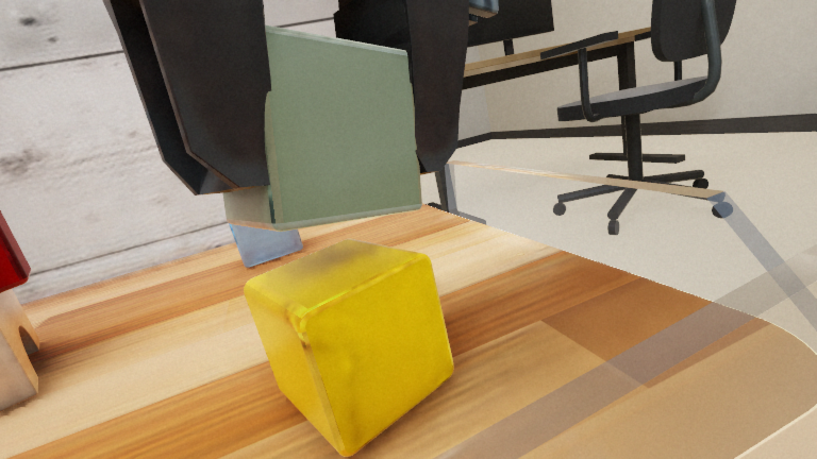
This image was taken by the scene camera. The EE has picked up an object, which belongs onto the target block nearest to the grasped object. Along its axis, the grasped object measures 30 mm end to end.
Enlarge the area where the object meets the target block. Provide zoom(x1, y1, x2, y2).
zoom(50, 0, 450, 400)
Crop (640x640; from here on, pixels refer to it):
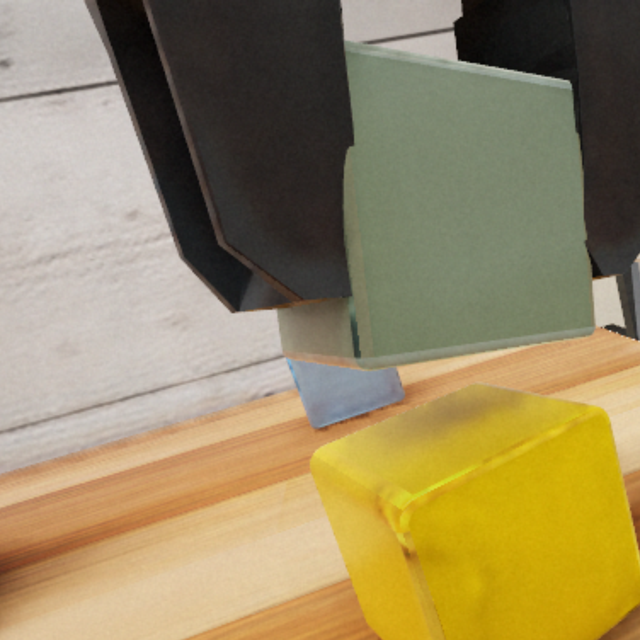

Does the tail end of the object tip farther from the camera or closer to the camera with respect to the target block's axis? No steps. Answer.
farther

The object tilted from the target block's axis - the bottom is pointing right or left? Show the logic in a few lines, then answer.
Bottom at x=435, y=350
30 mm back along its center line: x=410, y=101
If it were straight, that would be at x=361, y=98
The difference has a component of 47.5 px right
At about 8.79 px/mm, that's 47.5 / 8.79 = 5.4 mm
Its tail end leans asin(5.4 / 30) = 10° that way, so its bottom points left
Answer: left

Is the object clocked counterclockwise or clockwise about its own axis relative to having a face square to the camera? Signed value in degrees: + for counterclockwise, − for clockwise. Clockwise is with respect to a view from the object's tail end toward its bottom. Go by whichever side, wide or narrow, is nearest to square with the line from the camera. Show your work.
Across its bottom, its midline runs from x=313, y=366 to x=531, y=338
Square to the camera, that would run from x=310, y=362 to x=550, y=340
So it's rolled about 26° counterclockwise
Answer: 26

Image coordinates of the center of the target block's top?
x=449, y=427

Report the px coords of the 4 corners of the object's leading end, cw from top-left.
x=279, y=360, x=478, y=337, x=601, y=340, x=361, y=374

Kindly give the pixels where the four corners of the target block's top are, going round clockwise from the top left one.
x=305, y=450, x=481, y=377, x=607, y=401, x=396, y=508

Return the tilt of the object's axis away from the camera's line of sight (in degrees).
86

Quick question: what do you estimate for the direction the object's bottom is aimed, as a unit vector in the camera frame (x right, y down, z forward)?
[0.07, 0.99, 0.12]

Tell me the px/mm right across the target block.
8.1

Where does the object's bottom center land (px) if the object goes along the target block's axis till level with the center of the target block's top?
x=455, y=421

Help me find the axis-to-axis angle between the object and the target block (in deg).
12
